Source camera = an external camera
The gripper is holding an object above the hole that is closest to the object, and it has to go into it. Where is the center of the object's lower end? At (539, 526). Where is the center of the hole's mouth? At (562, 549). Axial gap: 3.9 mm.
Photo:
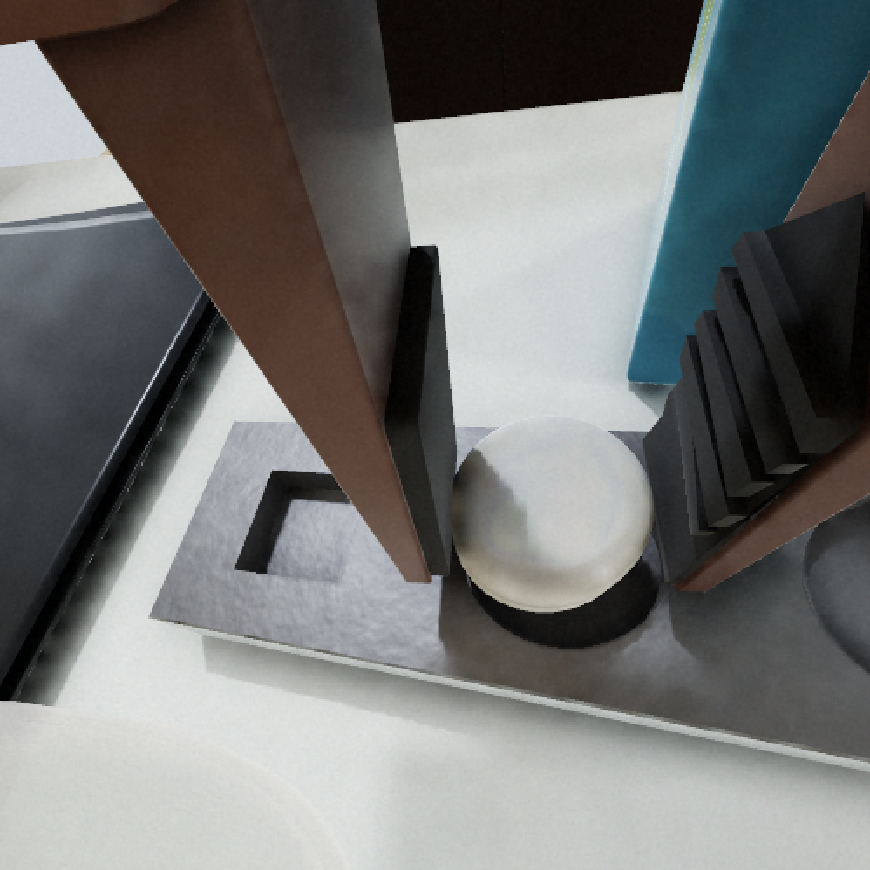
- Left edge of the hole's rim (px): (464, 542)
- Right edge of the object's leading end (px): (632, 534)
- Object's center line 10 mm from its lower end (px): (547, 505)
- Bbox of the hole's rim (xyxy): [463, 465, 672, 648]
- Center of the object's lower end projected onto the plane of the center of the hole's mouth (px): (539, 535)
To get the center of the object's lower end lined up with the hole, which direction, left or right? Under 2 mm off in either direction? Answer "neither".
Right
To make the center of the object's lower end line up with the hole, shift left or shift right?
Right
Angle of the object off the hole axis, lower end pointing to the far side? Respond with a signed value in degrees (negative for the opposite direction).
7
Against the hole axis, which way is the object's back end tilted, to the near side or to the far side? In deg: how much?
Near side, 7 deg
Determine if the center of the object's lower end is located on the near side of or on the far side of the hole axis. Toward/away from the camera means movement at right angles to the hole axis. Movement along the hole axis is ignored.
Far side
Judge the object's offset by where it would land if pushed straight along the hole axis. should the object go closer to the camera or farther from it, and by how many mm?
closer to the camera, 2.5 mm
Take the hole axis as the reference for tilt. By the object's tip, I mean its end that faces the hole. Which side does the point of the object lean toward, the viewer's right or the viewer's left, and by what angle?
The viewer's left, 6°
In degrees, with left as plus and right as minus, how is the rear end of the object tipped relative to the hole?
-6°
